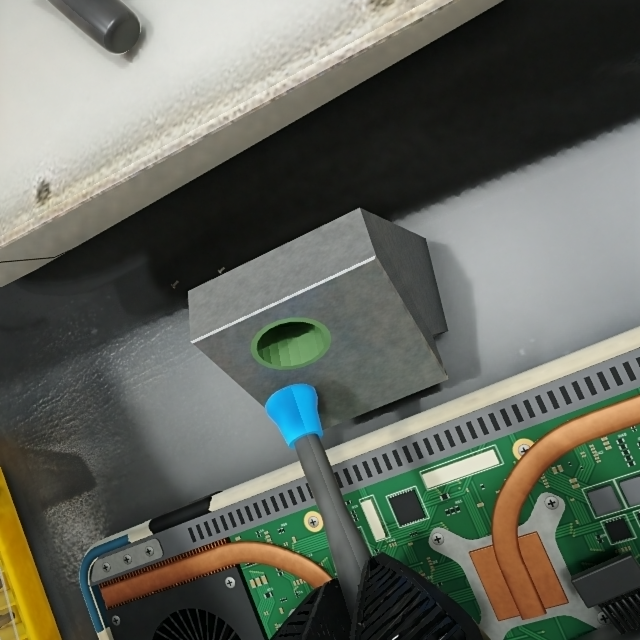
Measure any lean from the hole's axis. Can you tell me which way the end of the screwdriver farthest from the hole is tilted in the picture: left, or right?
Right
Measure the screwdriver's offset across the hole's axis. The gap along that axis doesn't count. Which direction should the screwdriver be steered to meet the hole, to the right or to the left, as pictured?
It should be steered to the right.
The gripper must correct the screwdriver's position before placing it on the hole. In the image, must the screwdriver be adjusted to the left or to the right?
To the right
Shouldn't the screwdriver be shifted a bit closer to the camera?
Yes
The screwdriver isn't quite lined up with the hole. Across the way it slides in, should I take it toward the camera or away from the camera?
toward
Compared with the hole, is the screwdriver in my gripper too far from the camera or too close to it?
It's too far from the camera.
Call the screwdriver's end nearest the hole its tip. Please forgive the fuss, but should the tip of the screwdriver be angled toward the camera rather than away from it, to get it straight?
No
